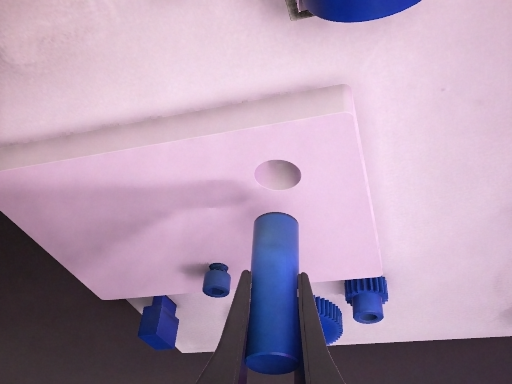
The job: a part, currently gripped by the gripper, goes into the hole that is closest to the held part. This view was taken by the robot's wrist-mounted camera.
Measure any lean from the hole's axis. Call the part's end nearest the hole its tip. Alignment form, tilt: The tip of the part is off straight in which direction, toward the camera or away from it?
The tip is off straight by 2.0° away from the camera.
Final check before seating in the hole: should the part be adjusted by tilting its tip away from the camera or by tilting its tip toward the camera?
It should be adjusted by tilting its tip 2.0° toward the camera.
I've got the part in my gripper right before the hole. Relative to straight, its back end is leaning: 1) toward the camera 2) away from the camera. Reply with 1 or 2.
1
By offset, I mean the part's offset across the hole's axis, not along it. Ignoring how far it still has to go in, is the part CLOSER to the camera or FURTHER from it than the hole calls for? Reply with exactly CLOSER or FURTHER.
FURTHER
